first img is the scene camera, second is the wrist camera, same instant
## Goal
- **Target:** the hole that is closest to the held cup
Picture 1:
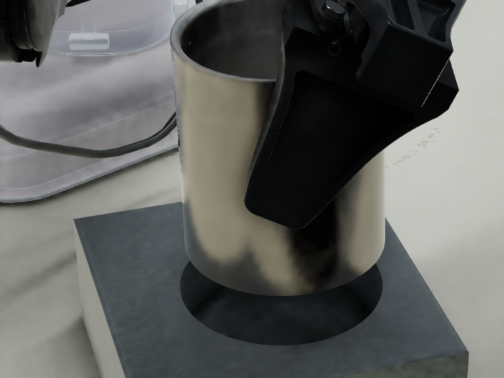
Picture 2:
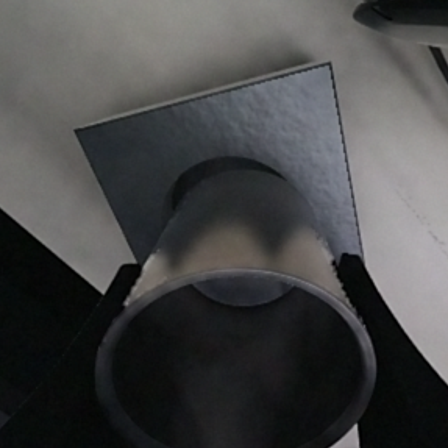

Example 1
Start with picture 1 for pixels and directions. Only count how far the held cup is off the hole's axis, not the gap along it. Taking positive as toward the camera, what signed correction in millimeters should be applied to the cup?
+6.5 mm

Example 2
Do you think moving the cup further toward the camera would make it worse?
No

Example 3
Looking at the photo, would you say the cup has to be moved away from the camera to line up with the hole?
No

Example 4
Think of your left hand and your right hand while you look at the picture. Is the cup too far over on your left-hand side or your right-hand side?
It's too far over on the right-hand side.

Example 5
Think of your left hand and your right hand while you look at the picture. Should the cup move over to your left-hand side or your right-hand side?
It should move over to the left-hand side.
